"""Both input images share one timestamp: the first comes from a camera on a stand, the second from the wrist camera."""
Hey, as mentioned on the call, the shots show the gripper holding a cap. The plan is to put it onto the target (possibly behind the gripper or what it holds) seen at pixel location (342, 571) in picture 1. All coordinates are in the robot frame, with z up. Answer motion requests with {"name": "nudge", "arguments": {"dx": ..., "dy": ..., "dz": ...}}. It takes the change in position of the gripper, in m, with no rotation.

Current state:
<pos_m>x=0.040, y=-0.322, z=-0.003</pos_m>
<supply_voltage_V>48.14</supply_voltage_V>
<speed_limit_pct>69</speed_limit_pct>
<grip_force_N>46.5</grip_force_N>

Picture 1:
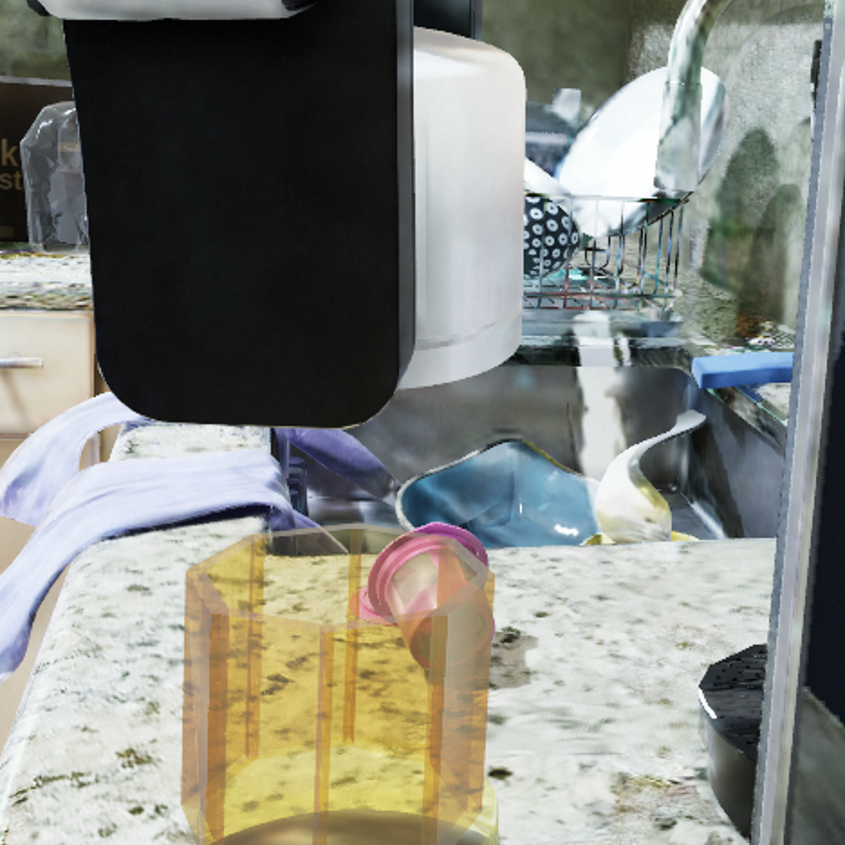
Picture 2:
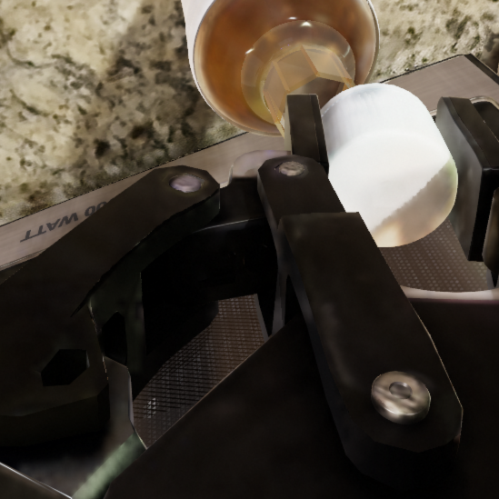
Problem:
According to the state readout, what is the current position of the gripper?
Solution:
x=0.040, y=-0.322, z=-0.003
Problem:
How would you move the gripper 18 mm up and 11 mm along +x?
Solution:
{"name": "nudge", "arguments": {"dx": 0.011, "dy": 0.000, "dz": 0.018}}
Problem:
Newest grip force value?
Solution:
46.5 N
